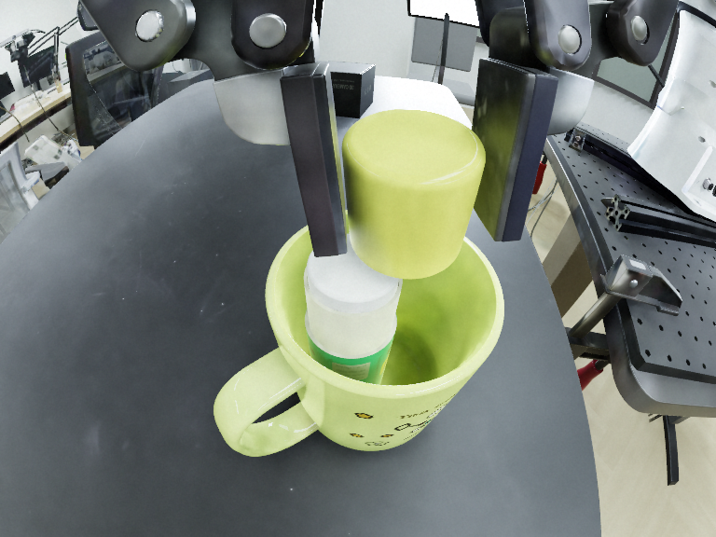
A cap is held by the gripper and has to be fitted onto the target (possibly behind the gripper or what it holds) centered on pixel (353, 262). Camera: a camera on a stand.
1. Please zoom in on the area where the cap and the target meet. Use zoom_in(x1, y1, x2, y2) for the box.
zoom_in(160, 40, 480, 360)
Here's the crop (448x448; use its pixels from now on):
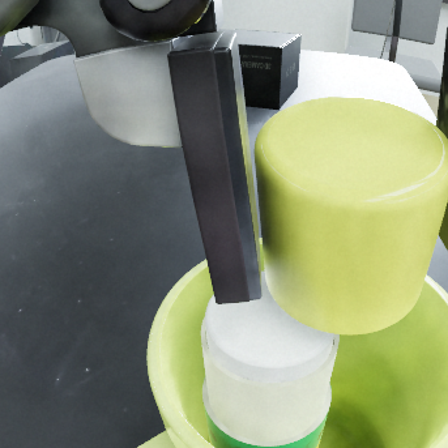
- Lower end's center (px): [344, 268]
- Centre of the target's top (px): [271, 312]
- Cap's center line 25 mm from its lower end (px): [354, 160]
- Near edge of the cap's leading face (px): [340, 335]
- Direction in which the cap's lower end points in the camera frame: [0.05, 0.58, 0.82]
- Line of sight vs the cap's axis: 42 degrees
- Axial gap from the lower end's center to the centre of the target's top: 4.9 mm
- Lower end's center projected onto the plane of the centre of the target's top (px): [340, 287]
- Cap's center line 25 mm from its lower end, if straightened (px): [365, 151]
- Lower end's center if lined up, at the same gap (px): [272, 292]
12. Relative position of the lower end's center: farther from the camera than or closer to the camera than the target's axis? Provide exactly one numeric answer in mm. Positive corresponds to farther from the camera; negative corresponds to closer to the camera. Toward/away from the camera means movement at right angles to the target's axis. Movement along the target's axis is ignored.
+9.3
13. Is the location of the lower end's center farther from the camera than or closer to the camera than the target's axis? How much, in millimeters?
Farther, 9.3 mm
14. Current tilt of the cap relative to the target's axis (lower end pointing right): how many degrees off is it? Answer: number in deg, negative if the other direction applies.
+4
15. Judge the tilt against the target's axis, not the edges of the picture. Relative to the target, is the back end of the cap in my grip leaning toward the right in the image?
No
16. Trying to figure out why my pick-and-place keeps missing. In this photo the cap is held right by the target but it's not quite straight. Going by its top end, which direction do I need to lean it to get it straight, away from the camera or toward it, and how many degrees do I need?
Away from the camera, 8°
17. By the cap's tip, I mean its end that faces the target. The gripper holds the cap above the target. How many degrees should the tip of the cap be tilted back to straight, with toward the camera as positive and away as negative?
+8°
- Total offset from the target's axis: 15.7 mm
